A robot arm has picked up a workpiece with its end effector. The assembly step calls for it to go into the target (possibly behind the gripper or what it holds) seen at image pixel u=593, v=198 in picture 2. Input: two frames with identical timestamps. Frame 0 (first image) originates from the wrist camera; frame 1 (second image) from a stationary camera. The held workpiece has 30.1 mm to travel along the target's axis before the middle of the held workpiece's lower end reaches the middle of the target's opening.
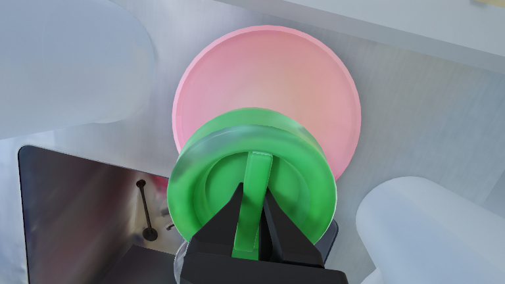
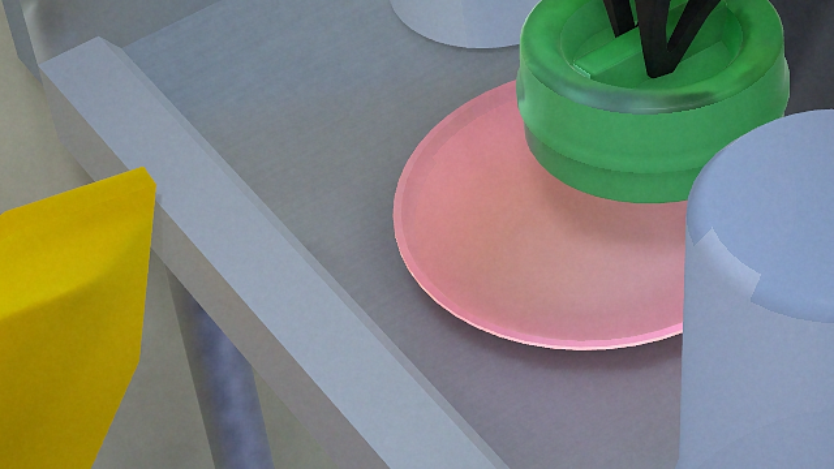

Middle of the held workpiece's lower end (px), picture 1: (252, 171)
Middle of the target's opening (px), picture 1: (264, 129)
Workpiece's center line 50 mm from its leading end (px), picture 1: (251, 203)
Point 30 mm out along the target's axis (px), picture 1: (263, 136)
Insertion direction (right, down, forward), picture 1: [0.06, -0.28, 0.96]
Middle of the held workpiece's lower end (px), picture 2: (653, 123)
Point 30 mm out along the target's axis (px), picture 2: (589, 153)
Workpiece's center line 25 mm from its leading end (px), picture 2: (652, 81)
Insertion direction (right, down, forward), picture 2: [0.10, 0.71, 0.70]
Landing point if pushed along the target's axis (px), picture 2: (655, 168)
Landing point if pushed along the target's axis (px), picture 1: (253, 160)

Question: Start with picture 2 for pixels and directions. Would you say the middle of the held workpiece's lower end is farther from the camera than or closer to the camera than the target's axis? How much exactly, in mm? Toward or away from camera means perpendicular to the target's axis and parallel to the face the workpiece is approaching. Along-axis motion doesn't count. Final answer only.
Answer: Farther, 18.2 mm

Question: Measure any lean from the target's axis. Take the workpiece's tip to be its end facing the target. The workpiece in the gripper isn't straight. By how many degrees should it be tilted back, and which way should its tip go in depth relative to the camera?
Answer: 5°, tip away from the camera

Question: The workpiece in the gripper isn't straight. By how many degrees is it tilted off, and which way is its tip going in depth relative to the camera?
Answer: 5°, tip toward the camera
